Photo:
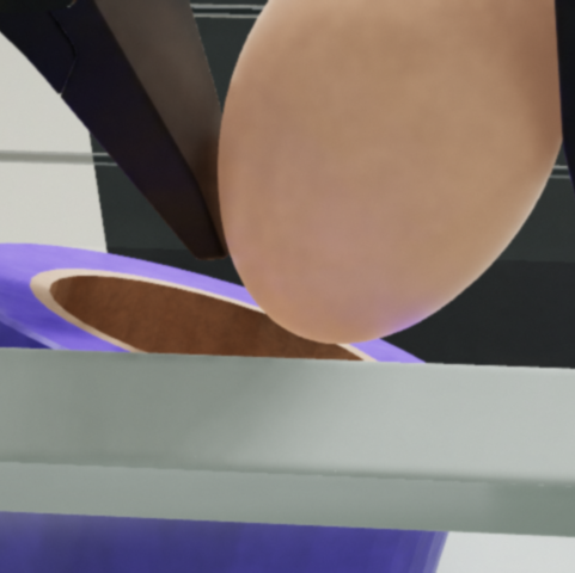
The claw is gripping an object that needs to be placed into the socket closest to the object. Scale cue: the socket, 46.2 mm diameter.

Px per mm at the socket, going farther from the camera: 1.6
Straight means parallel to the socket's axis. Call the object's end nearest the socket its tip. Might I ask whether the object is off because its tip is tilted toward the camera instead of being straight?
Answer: No
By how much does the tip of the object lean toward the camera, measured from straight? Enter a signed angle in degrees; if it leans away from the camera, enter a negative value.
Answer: -8.9°
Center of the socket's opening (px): [218, 335]
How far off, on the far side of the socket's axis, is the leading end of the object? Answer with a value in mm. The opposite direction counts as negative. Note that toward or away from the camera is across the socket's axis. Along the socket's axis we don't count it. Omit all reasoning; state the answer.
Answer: 1
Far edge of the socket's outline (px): [230, 302]
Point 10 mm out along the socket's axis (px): [239, 264]
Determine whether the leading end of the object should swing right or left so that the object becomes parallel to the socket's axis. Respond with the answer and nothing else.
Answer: Right
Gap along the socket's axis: 4 mm
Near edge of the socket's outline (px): [204, 372]
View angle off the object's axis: 69.6°
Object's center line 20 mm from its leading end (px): [357, 198]
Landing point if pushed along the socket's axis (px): [290, 356]
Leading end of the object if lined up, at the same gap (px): [226, 308]
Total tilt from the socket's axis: 11.1°
